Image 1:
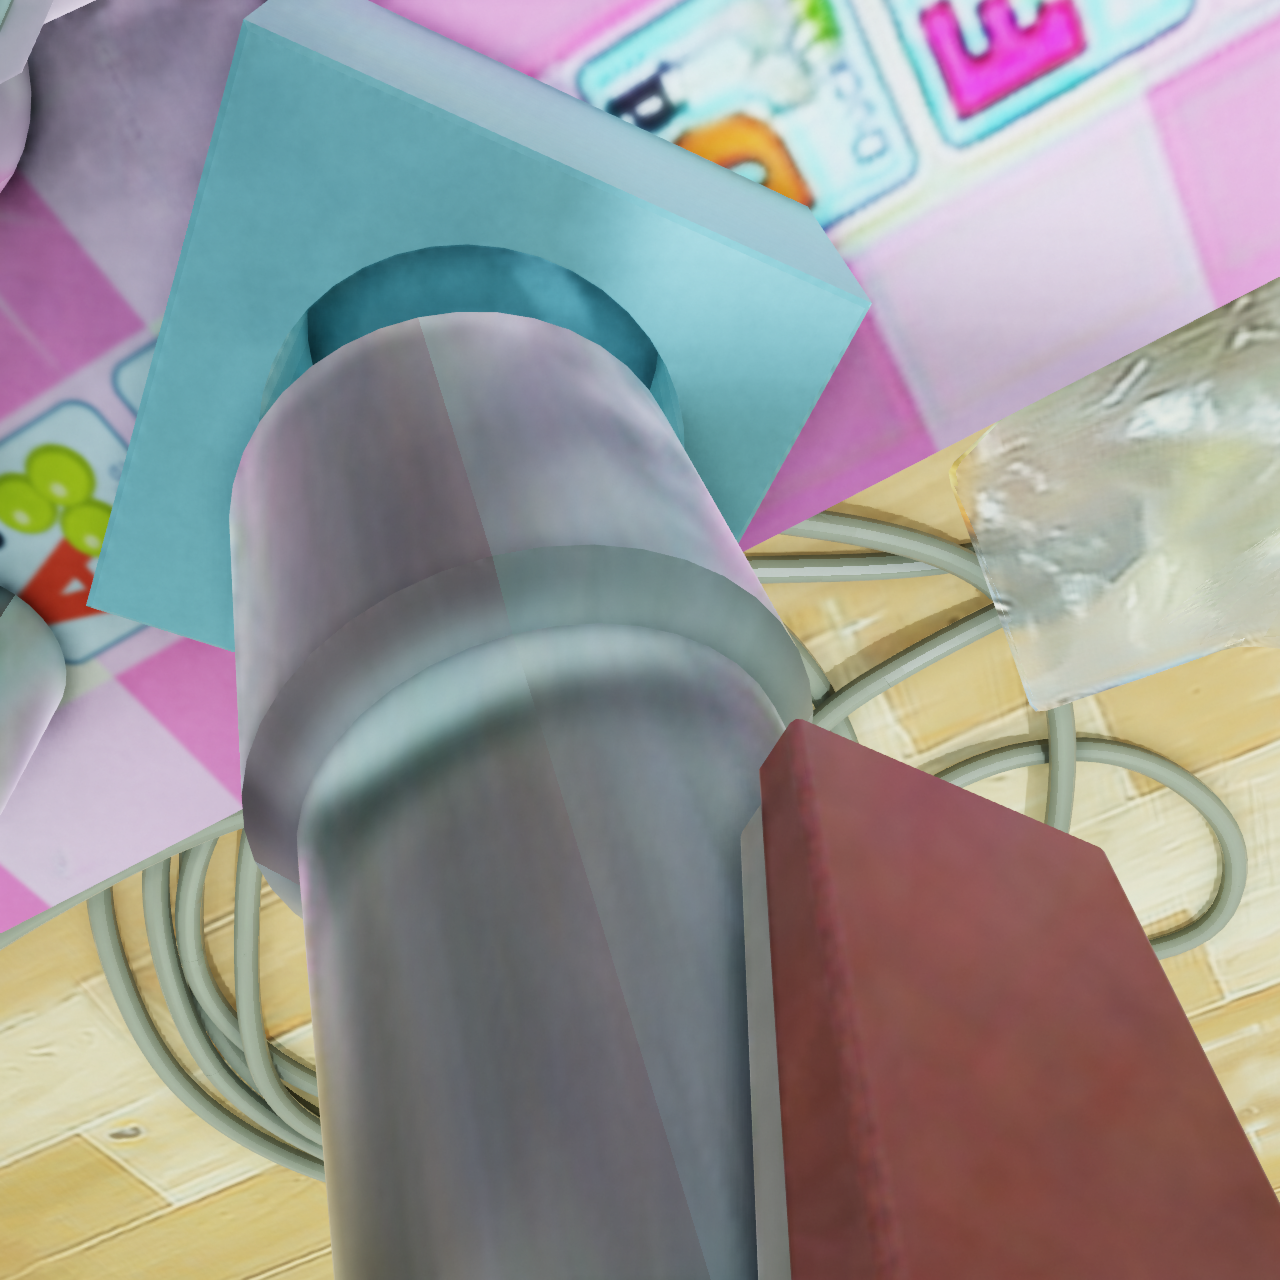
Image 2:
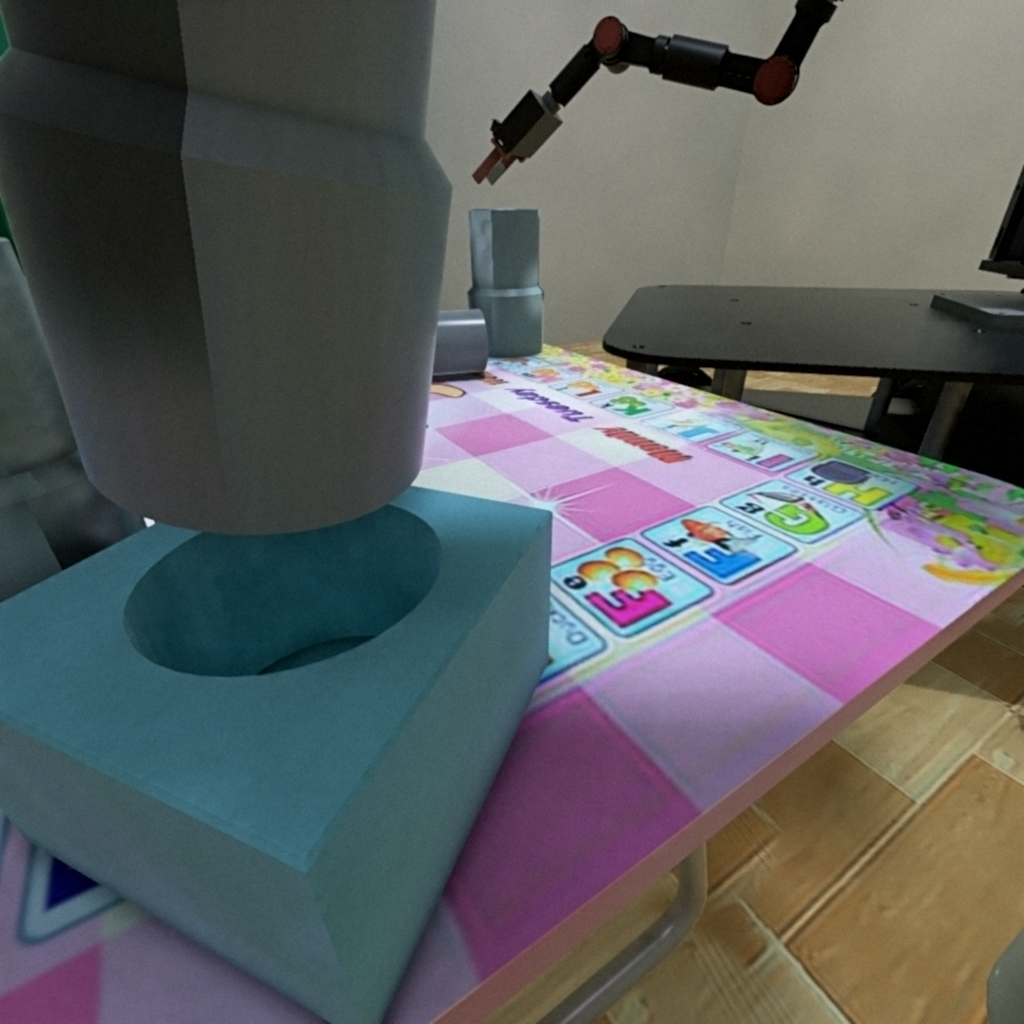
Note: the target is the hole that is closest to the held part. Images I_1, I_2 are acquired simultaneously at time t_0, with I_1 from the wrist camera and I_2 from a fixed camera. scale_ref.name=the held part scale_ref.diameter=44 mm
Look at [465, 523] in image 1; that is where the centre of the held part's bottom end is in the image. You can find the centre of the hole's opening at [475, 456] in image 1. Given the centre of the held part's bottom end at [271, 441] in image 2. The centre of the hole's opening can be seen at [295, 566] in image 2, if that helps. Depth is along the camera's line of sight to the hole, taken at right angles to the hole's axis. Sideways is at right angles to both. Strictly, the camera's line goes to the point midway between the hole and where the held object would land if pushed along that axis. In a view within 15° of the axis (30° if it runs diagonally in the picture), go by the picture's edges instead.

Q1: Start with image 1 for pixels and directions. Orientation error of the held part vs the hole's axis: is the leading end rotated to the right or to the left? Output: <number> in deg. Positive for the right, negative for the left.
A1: -12

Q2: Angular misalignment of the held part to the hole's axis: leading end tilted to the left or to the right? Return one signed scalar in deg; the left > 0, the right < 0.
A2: +12
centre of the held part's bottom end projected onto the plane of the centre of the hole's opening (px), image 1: [474, 436]
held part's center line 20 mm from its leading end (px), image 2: [261, 300]

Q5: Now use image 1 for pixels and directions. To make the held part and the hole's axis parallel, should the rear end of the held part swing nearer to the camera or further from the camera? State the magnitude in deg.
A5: 4° nearer
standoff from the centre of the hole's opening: 2.06 cm

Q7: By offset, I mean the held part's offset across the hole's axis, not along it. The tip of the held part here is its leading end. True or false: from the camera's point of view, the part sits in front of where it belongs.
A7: True

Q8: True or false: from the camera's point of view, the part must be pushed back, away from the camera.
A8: True
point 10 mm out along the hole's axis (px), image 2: [282, 512]
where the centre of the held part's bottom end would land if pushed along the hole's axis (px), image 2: [300, 558]
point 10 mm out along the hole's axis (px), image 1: [471, 496]
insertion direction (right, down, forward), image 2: [0.01, 0.87, 0.49]
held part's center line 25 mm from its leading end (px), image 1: [514, 687]

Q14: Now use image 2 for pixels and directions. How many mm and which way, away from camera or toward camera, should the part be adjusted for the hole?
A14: 2.2 mm toward the camera.

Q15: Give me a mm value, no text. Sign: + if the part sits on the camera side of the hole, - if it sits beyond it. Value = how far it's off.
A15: -2.2
